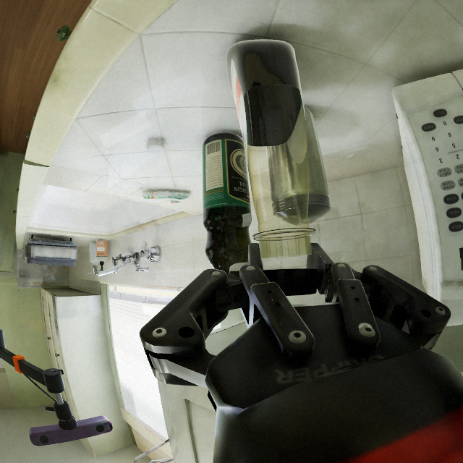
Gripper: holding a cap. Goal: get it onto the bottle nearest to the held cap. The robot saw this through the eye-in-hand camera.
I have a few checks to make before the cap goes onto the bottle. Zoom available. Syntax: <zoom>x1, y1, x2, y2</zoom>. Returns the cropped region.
<zoom>230, 230, 330, 330</zoom>
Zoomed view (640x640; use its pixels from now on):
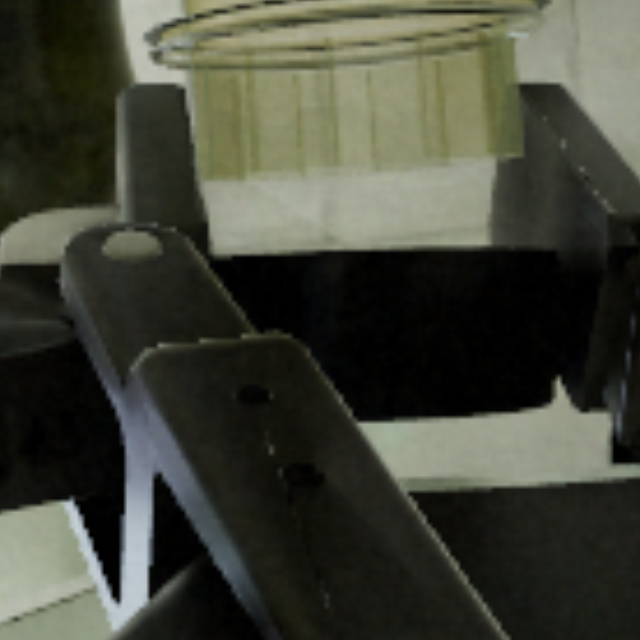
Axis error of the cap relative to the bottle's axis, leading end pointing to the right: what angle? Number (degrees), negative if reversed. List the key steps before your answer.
Leading end at [365, 258]
10 mm back along its center line: [366, 353]
If it were straight, that would be at [371, 353]
The difference has a component of 4.9 px to the left
At about 9.55 px/mm, that's 4.9 / 9.55 = 0.5 mm
Its back end leans asin(0.5 / 10) = 3° that way, so its leading end points to the right
So: 3
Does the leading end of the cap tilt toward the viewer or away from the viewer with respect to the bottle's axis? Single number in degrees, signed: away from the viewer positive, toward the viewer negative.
4
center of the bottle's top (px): [358, 170]
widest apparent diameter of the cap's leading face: 386 px
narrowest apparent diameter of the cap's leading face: 19 px
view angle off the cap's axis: 87°
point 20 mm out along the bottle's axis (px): [371, 359]
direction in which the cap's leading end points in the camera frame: [0.01, -0.98, 0.22]
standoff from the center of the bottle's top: 9.2 mm
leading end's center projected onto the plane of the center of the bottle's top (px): [358, 170]
